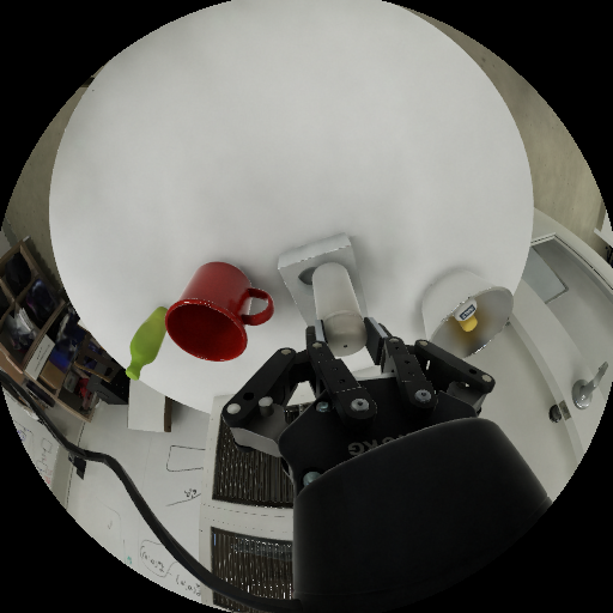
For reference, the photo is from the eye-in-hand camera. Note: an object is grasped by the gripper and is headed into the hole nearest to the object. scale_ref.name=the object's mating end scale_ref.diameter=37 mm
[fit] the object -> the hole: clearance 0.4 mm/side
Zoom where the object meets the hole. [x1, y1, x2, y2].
[260, 240, 420, 400]
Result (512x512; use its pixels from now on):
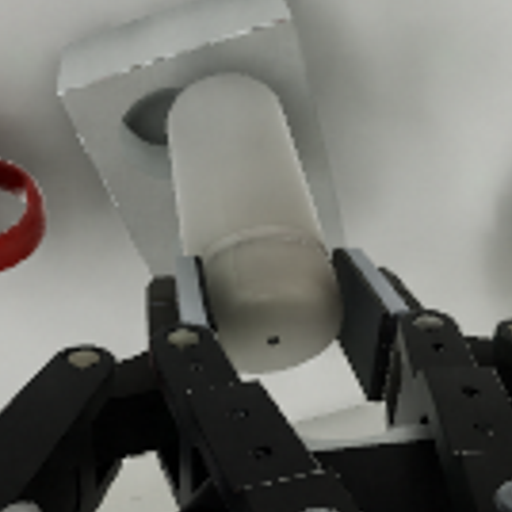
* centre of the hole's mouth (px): (176, 135)
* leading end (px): (223, 117)
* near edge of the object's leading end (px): (216, 72)
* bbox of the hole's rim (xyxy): [118, 86, 232, 180]
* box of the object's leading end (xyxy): [168, 71, 278, 159]
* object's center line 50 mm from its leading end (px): (249, 230)
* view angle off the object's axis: 38°
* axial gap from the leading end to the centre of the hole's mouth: 1.7 mm
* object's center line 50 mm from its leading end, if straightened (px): (246, 221)
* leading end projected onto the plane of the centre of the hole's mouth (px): (222, 114)
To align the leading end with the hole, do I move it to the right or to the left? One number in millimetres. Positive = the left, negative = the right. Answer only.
16.3
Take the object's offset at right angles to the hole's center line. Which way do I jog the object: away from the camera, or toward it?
away
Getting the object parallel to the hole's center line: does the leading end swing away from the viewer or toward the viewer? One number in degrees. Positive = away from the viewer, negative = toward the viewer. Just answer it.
4
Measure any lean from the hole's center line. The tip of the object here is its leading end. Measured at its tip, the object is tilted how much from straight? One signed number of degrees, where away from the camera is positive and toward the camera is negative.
-4°
